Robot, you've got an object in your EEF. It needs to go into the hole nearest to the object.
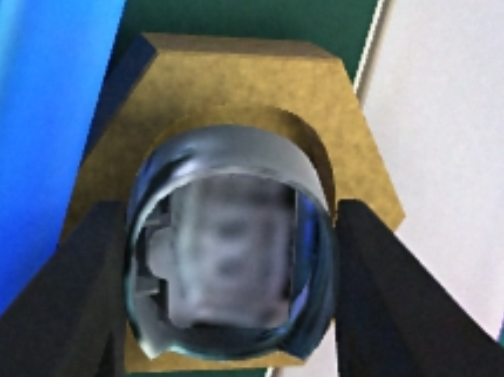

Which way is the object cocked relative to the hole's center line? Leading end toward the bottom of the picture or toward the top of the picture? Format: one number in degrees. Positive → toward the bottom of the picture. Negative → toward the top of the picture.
-5
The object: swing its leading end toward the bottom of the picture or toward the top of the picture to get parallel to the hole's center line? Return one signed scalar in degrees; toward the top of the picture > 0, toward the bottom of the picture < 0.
-5
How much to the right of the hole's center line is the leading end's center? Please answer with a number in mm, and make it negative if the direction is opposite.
-4.6
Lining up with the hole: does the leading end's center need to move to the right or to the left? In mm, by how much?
4.6 mm right
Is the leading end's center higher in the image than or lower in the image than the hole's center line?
higher
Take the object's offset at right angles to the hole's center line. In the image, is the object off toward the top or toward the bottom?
Top
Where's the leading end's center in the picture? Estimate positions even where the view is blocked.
(225, 227)
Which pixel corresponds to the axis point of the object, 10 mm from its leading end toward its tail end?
(230, 267)
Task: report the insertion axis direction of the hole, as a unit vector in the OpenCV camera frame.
[-0.25, -0.14, 0.96]
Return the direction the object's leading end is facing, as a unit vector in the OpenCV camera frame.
[-0.04, -0.23, 0.97]
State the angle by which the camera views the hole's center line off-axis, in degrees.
27
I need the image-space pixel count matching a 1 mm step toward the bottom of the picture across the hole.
6.8
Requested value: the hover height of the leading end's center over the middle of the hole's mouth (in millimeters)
11.6
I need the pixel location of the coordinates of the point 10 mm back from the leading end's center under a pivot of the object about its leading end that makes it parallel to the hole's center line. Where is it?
(248, 259)
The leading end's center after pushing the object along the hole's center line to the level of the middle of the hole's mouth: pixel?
(203, 195)
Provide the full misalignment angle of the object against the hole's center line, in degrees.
13
